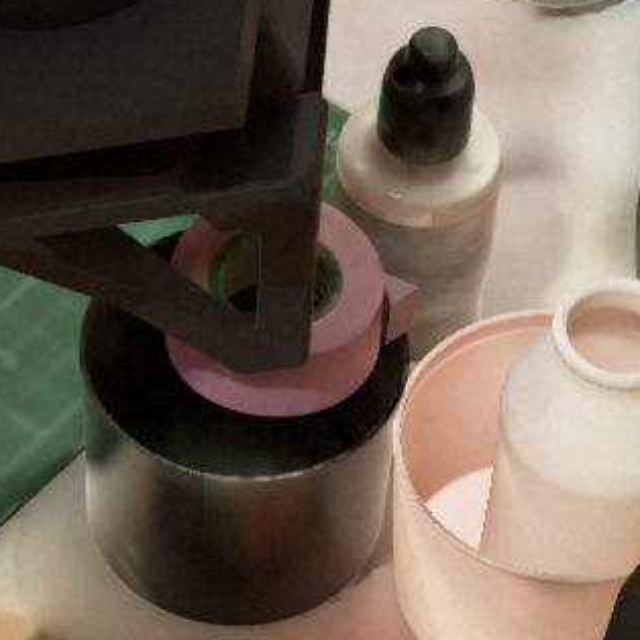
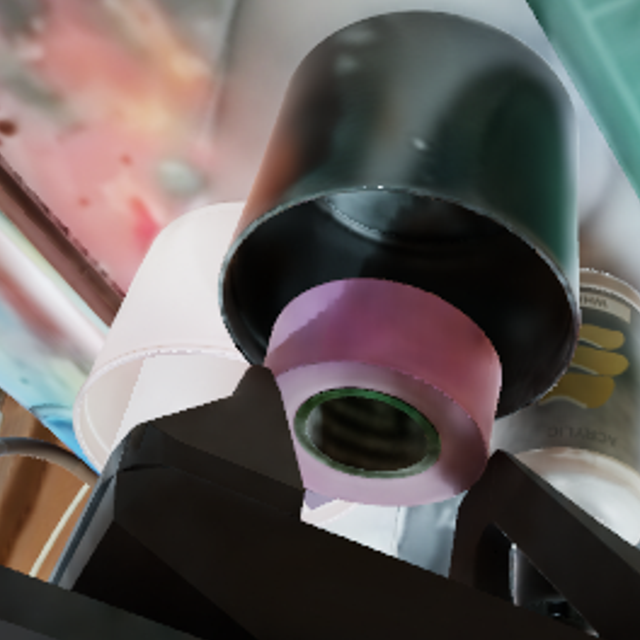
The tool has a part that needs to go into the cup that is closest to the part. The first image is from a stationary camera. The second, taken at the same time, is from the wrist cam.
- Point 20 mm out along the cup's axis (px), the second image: (379, 410)
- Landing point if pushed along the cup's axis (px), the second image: (388, 340)
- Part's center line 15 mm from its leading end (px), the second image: (370, 425)
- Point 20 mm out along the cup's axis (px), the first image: (248, 282)
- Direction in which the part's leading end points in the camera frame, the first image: [-0.07, 0.61, 0.79]
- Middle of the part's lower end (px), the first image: (272, 331)
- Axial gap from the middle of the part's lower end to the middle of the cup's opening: 4.4 mm
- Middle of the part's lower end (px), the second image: (385, 358)
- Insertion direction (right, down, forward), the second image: [0.14, -0.73, 0.67]
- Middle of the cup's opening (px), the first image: (244, 347)
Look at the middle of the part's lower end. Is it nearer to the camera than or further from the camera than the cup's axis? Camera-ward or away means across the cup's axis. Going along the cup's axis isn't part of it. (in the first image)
Further
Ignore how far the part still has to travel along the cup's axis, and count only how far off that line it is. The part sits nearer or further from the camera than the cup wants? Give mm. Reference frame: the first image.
Further, 0.8 mm.
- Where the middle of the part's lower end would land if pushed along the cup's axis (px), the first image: (271, 345)
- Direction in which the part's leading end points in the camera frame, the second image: [0.17, -0.74, 0.66]
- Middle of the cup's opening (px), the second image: (395, 322)
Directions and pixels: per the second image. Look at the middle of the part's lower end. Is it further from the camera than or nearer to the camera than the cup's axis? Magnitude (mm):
Further, 5.2 mm
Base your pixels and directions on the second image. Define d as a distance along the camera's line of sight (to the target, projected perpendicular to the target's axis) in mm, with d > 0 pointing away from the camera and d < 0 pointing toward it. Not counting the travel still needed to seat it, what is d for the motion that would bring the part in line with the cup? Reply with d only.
-5.2
